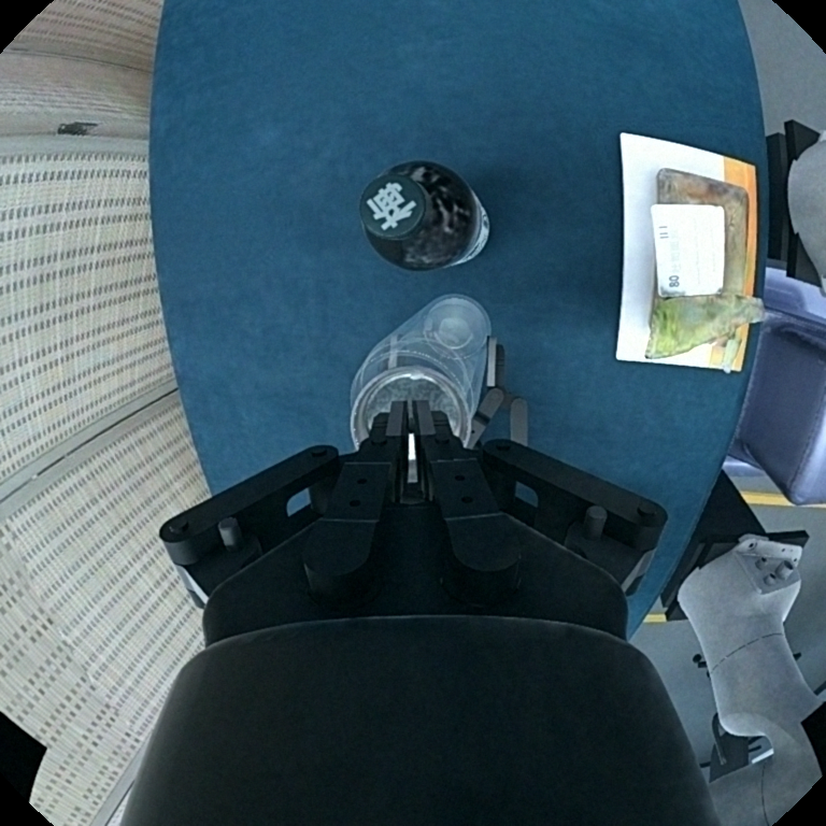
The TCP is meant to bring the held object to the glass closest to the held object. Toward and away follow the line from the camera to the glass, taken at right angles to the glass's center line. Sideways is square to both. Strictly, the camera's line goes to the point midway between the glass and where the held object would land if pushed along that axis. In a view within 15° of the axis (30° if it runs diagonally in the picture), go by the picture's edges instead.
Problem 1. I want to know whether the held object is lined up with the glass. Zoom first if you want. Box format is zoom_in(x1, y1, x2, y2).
zoom_in(300, 290, 550, 540)
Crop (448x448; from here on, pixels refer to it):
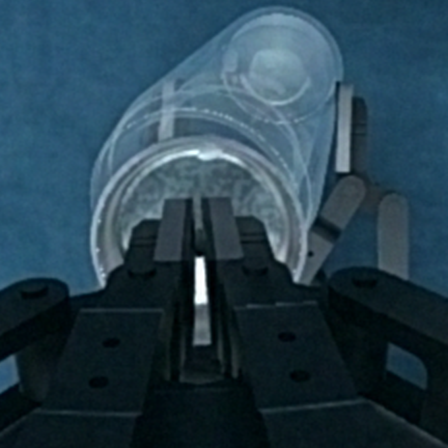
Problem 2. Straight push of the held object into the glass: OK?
No. Swing the held object's back end 7° left and 17° away from the camera, pivoting on its leading end. Move the held object 2.8 mm left and 2.7 mm away from the camera. Then push it straight in.
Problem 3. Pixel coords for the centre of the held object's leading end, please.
(198, 222)
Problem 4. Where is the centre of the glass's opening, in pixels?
(192, 211)
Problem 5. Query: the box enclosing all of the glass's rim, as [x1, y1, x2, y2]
[102, 117, 290, 295]
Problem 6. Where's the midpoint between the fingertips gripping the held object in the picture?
(199, 247)
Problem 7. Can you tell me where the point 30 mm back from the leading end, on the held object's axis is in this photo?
(199, 255)
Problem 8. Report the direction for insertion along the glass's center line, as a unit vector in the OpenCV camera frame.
[0.24, -0.42, 0.88]
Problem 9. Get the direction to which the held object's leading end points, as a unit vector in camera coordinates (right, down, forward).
[-0.01, -0.24, 0.97]
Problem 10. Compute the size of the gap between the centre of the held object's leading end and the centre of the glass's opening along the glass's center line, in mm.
8.4 mm
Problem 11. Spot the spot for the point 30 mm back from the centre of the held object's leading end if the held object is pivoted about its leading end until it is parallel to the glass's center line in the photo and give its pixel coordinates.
(166, 278)
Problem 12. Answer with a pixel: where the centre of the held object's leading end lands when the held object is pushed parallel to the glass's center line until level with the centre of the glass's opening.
(206, 209)
